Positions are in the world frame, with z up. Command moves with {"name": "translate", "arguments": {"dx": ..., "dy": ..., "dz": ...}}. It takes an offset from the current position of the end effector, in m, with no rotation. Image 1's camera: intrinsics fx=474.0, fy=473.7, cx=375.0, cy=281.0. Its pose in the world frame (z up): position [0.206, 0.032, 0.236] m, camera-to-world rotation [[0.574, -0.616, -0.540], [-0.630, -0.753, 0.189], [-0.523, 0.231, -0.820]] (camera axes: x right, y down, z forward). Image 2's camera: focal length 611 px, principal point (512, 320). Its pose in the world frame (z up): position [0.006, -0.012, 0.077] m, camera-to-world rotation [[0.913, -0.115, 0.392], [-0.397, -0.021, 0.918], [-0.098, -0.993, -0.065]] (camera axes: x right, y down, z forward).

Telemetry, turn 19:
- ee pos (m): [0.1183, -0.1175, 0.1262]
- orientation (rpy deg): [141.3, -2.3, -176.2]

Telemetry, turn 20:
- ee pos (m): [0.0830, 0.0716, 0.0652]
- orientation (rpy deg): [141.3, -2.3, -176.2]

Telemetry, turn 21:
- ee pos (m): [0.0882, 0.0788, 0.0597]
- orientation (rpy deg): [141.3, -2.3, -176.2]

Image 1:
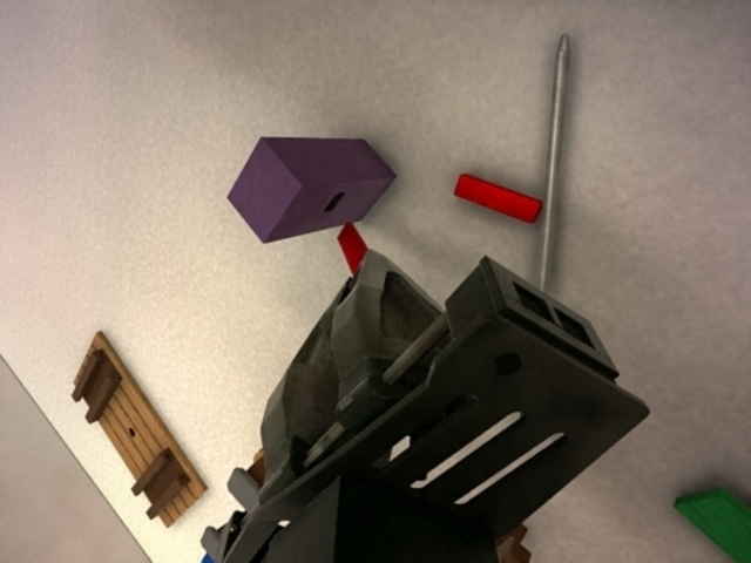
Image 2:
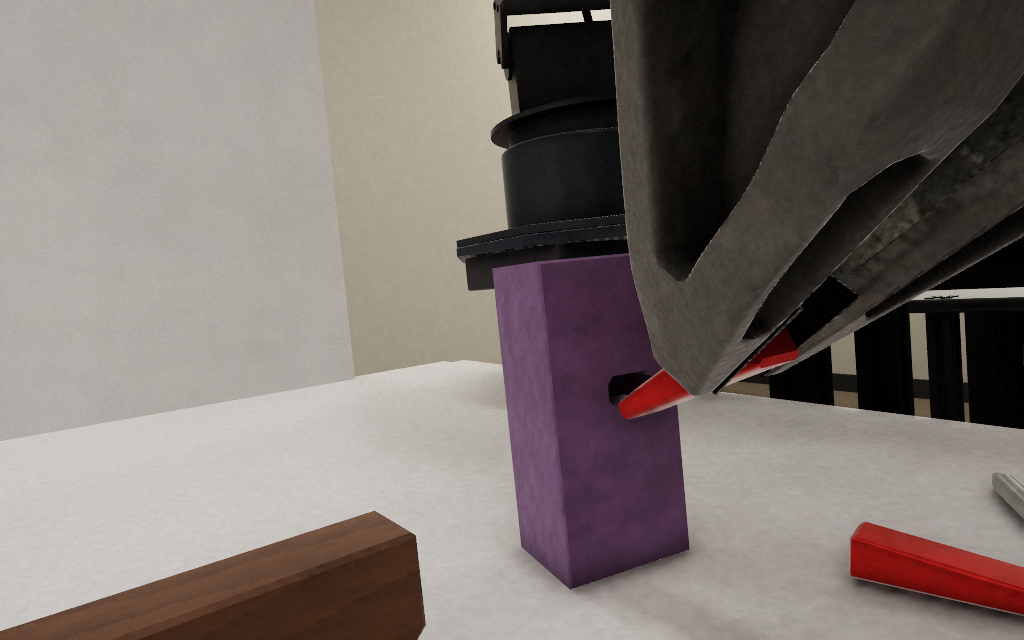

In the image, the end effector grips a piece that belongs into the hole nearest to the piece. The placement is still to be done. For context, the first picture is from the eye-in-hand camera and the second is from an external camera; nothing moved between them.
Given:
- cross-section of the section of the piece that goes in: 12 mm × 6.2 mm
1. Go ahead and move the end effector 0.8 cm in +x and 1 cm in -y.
{"name": "translate", "arguments": {"dx": 0.0080, "dy": -0.0100, "dz": 0.0000}}

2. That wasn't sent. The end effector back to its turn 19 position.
{"name": "translate", "arguments": {"dx": 0.0301, "dy": -0.1963, "dz": 0.0665}}

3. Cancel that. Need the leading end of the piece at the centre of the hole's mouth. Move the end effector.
{"name": "translate", "arguments": {"dx": 0.0072, "dy": 0.0122, "dz": 0.0017}}
